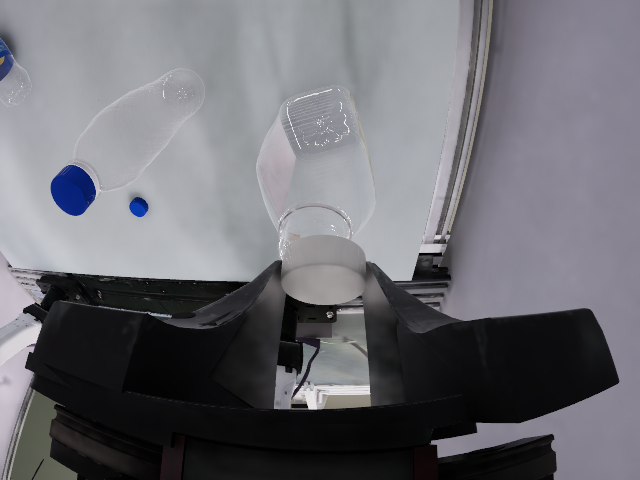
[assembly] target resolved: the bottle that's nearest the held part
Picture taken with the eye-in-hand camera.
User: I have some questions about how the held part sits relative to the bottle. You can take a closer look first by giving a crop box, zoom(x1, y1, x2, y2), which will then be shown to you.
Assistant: zoom(250, 180, 400, 330)
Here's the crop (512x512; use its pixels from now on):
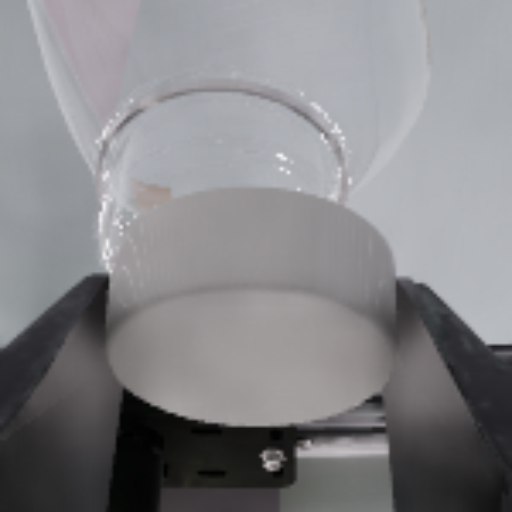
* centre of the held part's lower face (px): (253, 274)
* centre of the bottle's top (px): (217, 255)
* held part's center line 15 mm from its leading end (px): (250, 361)
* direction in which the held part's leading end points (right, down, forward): [0.03, -0.79, 0.61]
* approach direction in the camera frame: [0.03, -0.67, 0.74]
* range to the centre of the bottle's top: 15.7 cm
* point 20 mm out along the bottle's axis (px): (211, 354)
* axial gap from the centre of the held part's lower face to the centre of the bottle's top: 6.0 mm
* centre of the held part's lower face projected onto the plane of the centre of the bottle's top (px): (253, 246)
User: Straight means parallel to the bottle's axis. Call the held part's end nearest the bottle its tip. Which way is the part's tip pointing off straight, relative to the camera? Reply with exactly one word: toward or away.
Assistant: toward
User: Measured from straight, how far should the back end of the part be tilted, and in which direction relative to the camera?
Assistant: 10°, toward the camera
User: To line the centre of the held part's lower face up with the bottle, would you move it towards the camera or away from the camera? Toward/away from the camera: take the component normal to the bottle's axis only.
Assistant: away
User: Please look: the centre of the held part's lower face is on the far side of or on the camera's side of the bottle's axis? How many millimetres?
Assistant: camera's side, 2.3 mm
